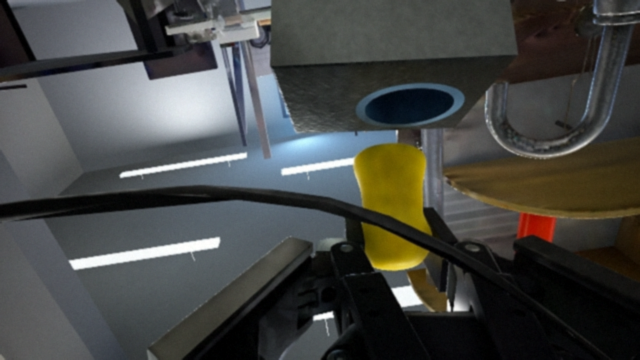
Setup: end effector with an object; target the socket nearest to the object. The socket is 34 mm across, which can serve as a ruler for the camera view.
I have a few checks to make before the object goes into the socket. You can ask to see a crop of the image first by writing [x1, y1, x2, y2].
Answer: [300, 30, 600, 330]
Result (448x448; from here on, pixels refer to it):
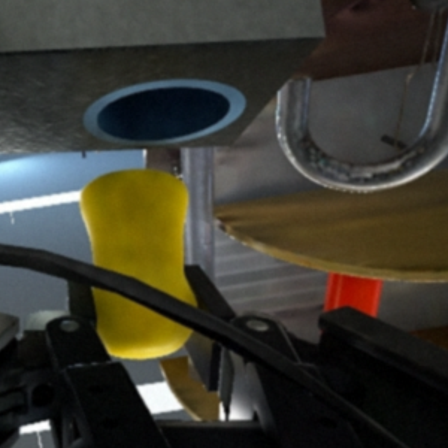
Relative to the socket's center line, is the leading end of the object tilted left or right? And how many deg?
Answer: 1° left
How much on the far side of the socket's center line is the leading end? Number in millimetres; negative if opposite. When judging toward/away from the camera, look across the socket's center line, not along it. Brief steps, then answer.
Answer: Leading end at (131, 190), socket at (160, 116)
Gap along the axis ≈ 11.4 mm
Pushed straight in, it lands at (129, 156)
Its miss has a component of 36.2 px away from the camera
Scale that way ≈ 1.24 px/mm
Offset = 36.2 / 1.24 = 29.2 mm
So: +29.2
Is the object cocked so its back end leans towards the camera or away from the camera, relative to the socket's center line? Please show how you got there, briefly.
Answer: If it were straight, the object would be seen about 74° from end-on
It's seen about 65° from end-on
Its back end leans 74 - 65 = 9° towards the camera, so its leading end points away from the camera
So: towards
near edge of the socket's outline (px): (161, 87)
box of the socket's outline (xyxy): [97, 87, 229, 140]
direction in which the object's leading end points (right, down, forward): [0.01, -0.93, 0.37]
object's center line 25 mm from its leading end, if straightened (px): (136, 269)
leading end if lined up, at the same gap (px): (163, 157)
